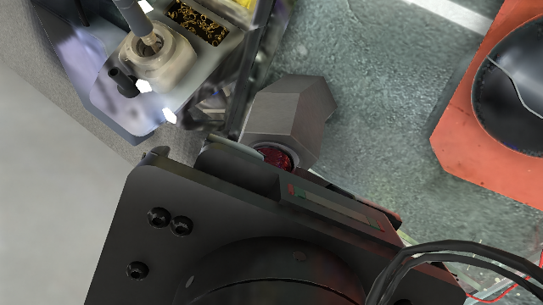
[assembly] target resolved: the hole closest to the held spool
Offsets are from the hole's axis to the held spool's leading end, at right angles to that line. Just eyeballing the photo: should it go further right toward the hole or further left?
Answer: It should go further right.
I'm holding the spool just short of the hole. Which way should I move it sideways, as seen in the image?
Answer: Right.
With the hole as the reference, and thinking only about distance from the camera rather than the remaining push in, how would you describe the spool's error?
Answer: Closer to the camera than the target
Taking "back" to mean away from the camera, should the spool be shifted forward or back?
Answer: back
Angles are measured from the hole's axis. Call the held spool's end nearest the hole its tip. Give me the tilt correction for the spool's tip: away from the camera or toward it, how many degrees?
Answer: Toward the camera, 13.4°
